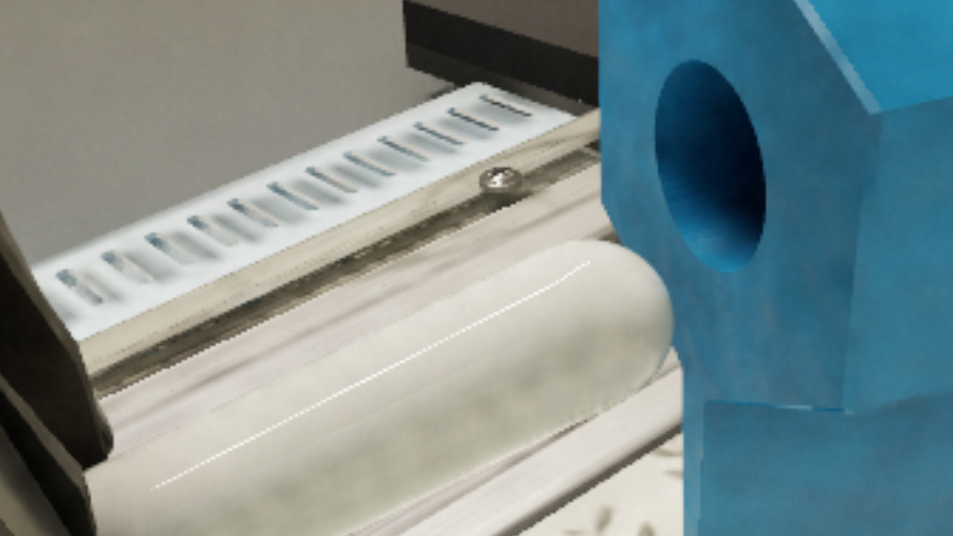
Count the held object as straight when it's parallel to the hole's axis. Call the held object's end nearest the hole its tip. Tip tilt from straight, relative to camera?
18° toward the camera.
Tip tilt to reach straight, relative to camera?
18° away from the camera.
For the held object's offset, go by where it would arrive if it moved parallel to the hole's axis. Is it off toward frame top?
No
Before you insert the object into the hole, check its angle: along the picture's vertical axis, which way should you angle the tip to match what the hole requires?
Down
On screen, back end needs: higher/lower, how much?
Higher, 14°
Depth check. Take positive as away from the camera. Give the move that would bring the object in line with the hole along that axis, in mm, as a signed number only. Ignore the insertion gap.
+1.6
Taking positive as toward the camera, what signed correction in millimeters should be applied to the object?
-1.6 mm
